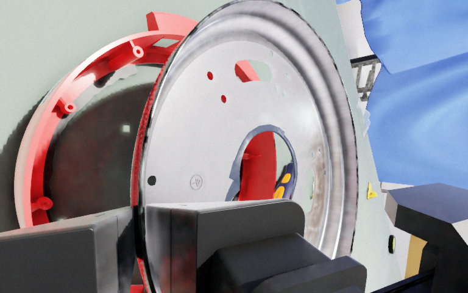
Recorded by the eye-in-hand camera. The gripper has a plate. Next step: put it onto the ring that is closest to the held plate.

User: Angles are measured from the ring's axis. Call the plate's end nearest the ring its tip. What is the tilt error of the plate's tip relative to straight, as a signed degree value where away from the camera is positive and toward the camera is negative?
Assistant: +3°
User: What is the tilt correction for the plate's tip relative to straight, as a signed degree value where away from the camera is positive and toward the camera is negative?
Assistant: -3°
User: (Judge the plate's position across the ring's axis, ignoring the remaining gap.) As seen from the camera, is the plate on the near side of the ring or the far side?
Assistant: far
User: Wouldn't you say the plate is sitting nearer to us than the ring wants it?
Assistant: No
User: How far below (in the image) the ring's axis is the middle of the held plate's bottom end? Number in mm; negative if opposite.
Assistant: 0
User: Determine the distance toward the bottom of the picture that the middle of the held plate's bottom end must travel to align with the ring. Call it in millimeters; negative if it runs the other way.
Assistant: 0
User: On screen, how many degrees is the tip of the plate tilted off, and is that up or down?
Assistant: 3°, down
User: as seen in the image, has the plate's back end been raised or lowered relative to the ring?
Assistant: it's been raised.
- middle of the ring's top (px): (205, 167)
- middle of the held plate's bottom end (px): (255, 173)
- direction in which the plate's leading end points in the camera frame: [-0.71, 0.05, 0.70]
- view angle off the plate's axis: 51°
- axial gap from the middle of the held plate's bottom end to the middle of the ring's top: 39 mm
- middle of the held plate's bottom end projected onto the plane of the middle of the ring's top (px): (220, 169)
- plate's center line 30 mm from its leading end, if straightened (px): (291, 176)
